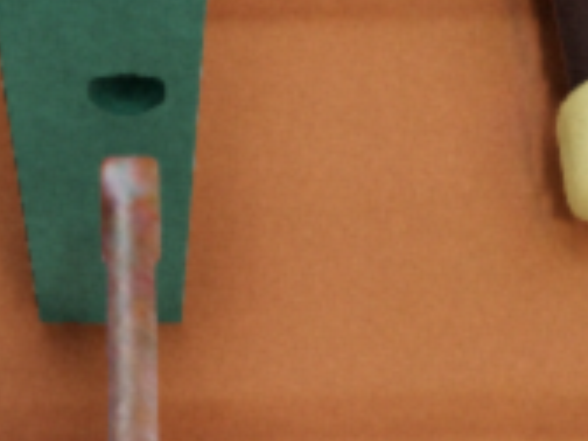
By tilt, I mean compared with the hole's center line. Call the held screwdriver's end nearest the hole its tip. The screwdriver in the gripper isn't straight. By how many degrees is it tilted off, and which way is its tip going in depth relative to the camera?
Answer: 7°, tip away from the camera

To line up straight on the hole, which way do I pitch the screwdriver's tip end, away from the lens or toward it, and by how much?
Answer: Toward the lens, 7°

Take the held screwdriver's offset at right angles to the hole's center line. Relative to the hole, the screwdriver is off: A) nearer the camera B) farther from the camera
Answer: A
